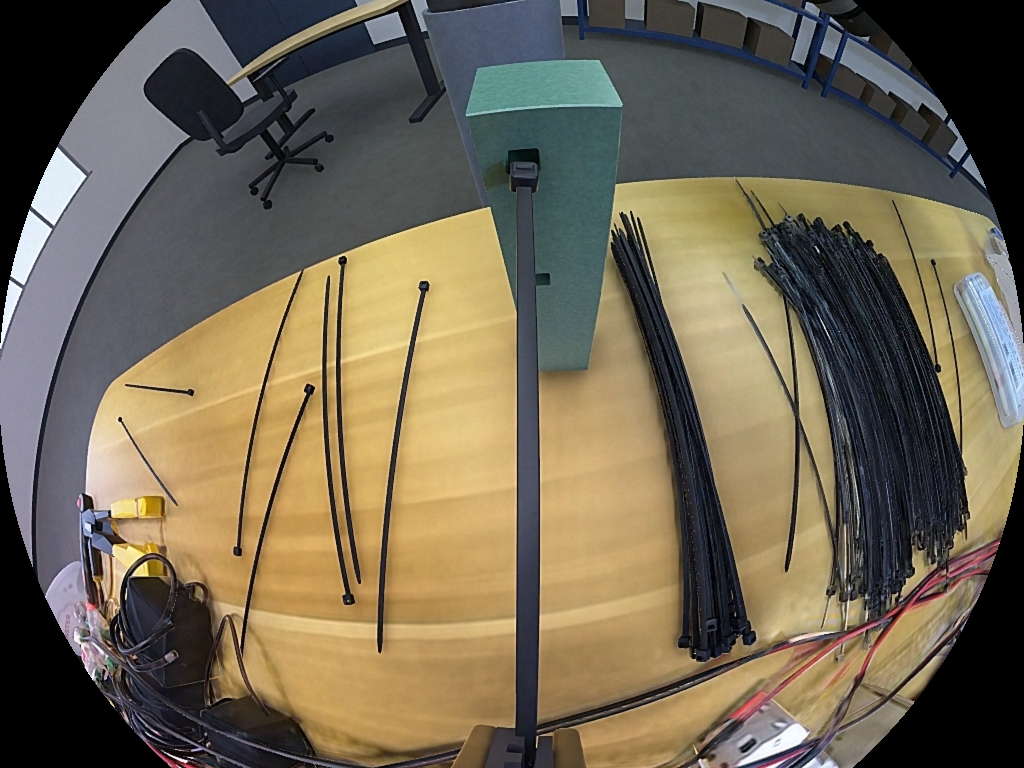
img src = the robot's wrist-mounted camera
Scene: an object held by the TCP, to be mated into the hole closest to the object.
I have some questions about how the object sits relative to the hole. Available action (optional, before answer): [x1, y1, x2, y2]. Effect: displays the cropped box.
[450, 130, 590, 270]
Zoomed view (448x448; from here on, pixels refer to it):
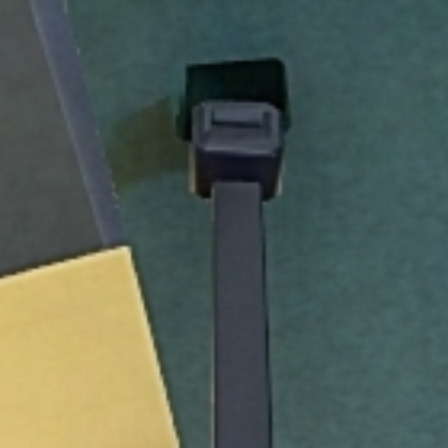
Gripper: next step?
Twist the object 10 degrees anticlockwise, as seen from its back end. Then slide it straight in.
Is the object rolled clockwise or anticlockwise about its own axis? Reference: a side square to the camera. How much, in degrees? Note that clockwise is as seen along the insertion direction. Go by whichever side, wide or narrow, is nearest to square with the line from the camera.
5 degrees clockwise
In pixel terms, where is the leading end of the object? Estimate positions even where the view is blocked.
(235, 123)
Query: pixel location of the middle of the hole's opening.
(229, 100)
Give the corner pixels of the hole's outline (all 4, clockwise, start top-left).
(163, 67), (284, 57), (292, 132), (177, 142)
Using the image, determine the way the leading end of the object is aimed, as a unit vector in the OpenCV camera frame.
[0.00, -0.95, 0.31]
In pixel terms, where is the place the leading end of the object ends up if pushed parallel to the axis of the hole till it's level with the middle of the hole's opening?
(235, 100)
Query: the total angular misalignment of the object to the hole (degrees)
1
